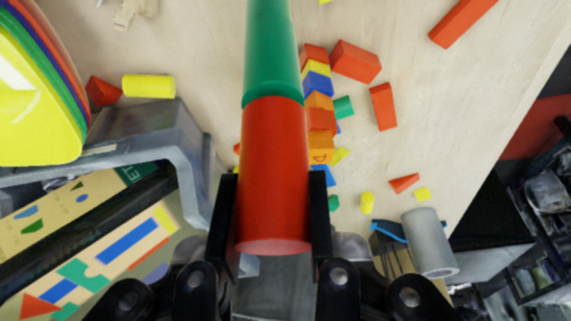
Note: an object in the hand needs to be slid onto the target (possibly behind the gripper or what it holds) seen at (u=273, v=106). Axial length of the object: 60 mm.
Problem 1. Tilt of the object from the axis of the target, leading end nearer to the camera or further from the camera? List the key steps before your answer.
If it were straight, the object would be seen about 45° from end-on
It's seen about 54° from end-on
Its tail end leans 54 - 45 = 9° further from the camera, so its leading end points nearer to the camera
Answer: nearer
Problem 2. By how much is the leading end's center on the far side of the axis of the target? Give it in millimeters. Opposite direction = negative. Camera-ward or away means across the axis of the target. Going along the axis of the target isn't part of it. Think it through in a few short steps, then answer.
Leading end at (274, 116), target at (273, 106)
Gap along the axis ≈ 4.2 mm
Pushed straight on, it lands at (273, 109)
Its miss has a component of 2.8 px further from the camera
Scale that way ≈ 1.57 px/mm
Offset = 2.8 / 1.57 = 1.8 mm
Answer: 1.8
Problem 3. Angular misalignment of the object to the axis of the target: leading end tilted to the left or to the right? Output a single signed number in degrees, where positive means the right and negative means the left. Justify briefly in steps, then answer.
Leading end at (274, 116)
50 mm back along its center line: (273, 222)
If it were straight, that would be at (279, 215)
The difference has a component of 6.0 px to the left
At about 2.69 px/mm, that's 6.0 / 2.69 = 2.2 mm
Its tail end leans asin(2.2 / 50) = 3° that way, so its leading end points to the right
Answer: 3
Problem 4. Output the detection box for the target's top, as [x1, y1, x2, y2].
[241, 81, 304, 128]
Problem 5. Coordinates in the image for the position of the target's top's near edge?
(271, 81)
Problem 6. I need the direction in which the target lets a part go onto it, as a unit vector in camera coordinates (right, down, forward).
[-0.06, -0.81, 0.59]
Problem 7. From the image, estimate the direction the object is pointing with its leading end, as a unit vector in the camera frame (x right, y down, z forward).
[-0.02, -0.88, 0.47]
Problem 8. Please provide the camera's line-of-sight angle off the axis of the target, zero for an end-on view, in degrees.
44°
